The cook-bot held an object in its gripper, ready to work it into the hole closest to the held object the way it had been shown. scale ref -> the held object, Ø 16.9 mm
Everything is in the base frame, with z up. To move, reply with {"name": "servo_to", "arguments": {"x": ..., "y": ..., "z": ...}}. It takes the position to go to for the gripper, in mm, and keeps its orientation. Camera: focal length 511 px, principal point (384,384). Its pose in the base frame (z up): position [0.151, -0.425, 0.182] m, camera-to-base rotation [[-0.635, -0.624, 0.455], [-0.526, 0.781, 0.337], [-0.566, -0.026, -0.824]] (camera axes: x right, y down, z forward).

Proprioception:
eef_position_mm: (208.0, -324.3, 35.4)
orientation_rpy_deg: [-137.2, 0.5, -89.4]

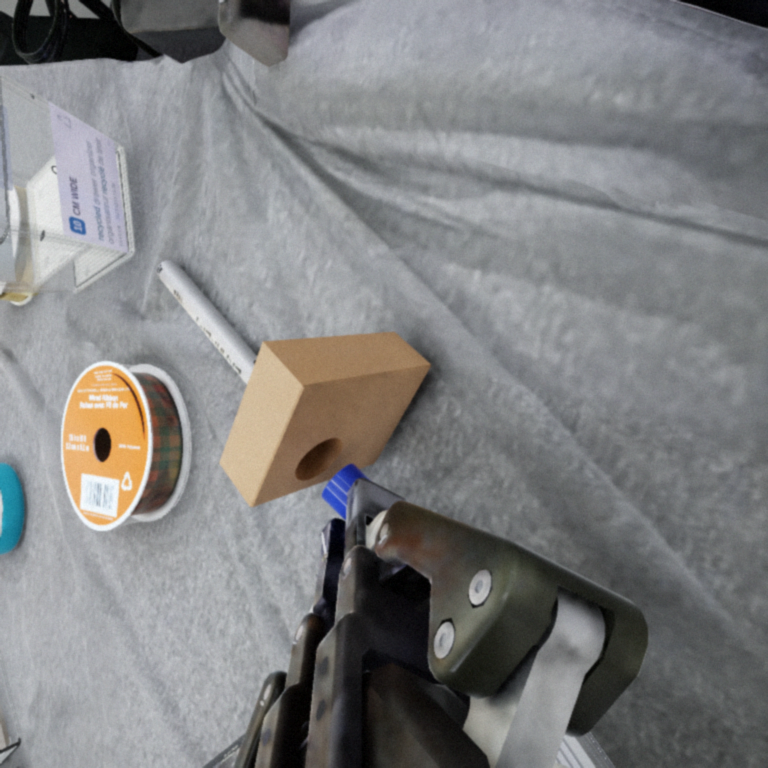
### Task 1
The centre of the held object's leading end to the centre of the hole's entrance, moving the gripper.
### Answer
{"name": "servo_to", "arguments": {"x": 215.8, "y": -328.3, "z": 41.6}}
